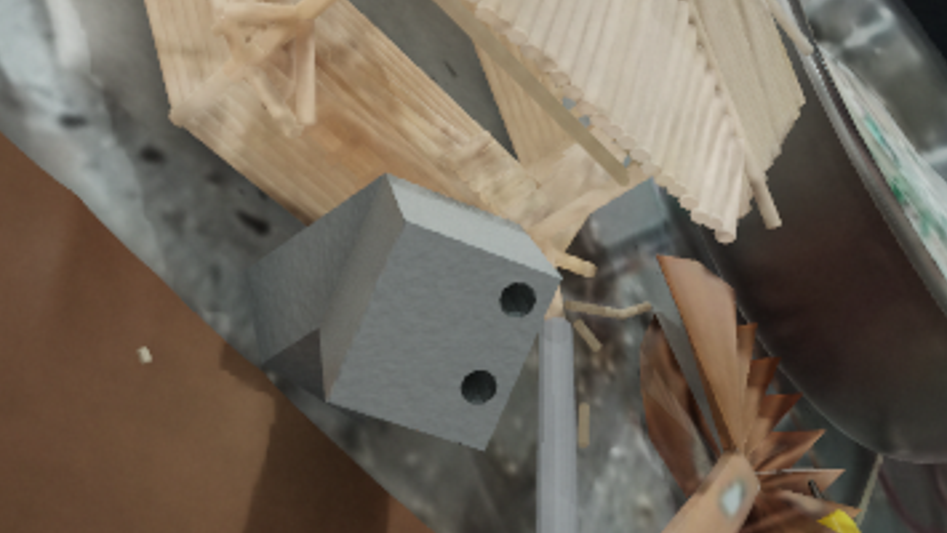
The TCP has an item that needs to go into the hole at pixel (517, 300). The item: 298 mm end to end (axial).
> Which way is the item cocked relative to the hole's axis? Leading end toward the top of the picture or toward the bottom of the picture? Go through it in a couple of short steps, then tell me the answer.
Leading end at (556, 329)
30 mm back along its center line: (556, 421)
If it were straight, that would be at (592, 384)
The difference has a component of 37.3 px toward the bottom of the picture
At about 4.94 px/mm, that's 37.3 / 4.94 = 7.6 mm
Its rear end leans asin(7.6 / 30) = 15° that way, so its leading end points toward the top of the picture
Final answer: up

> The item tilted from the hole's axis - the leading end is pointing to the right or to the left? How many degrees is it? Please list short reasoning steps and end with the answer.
Leading end at (556, 329)
30 mm back along its center line: (556, 421)
If it were straight, that would be at (592, 384)
The difference has a component of 33.8 px to the left
At about 5.18 px/mm, that's 33.8 / 5.18 = 6.5 mm
Its rear end leans asin(6.5 / 30) = 13° that way, so its leading end points to the right
Final answer: right, 13°

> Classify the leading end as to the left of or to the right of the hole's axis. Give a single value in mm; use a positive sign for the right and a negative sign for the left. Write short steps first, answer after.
Leading end at (556, 329), hole at (517, 300)
Gap along the axis ≈ 1.3 mm
Pushed straight in, it lands at (554, 327)
Its miss has a component of 36.7 px to the right
Scale that way ≈ 4.62 px/mm
Offset = 36.7 / 4.62 = 7.9 mm
Final answer: 7.9

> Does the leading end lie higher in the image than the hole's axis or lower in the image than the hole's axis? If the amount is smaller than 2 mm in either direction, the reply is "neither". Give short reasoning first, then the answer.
Leading end at (556, 329), hole at (517, 300)
Gap along the axis ≈ 1.3 mm
Pushed straight in, it lands at (554, 327)
Its miss has a component of 31.0 px toward the bottom of the picture
Scale that way ≈ 4.46 px/mm
Offset = 31.0 / 4.46 = 7.0 mm
Final answer: lower

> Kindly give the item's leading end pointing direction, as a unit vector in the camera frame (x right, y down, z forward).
[-0.03, -0.46, 0.89]

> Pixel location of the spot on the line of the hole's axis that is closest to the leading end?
(519, 302)

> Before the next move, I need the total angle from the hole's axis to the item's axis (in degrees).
19°
